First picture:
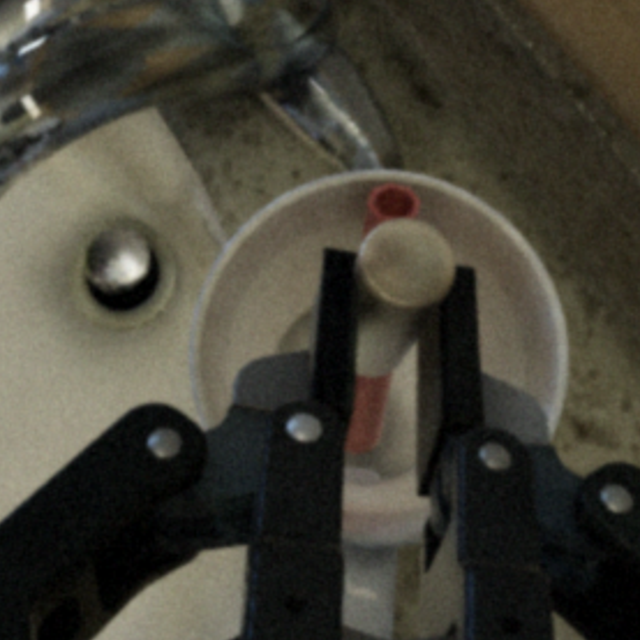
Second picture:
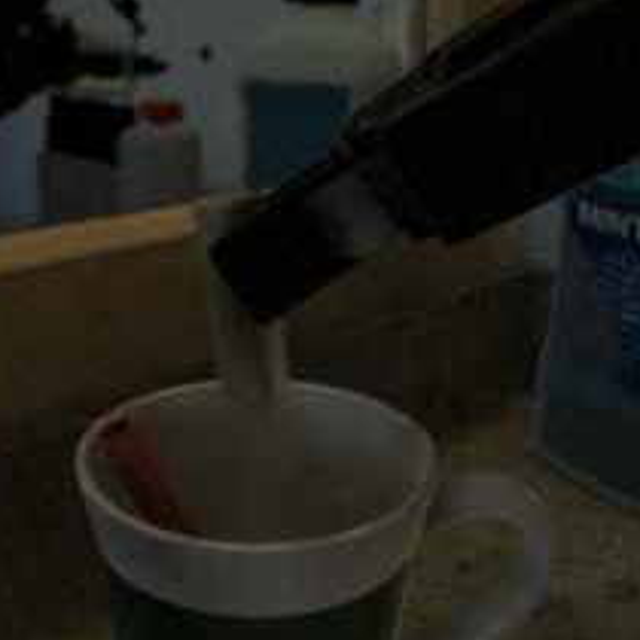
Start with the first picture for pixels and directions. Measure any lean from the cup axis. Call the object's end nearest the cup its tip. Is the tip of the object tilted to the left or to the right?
The tip is tilted to the left.

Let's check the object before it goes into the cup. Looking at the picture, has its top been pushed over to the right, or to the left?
Right

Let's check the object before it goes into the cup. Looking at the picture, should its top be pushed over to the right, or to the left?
Left

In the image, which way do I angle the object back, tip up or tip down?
Tip up

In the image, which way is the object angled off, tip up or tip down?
Tip down

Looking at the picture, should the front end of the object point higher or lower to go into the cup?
higher

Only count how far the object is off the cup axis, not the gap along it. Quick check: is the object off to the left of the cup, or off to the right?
It's off to the left.

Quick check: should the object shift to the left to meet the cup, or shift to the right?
It should shift to the right.

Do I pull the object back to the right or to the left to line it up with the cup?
right
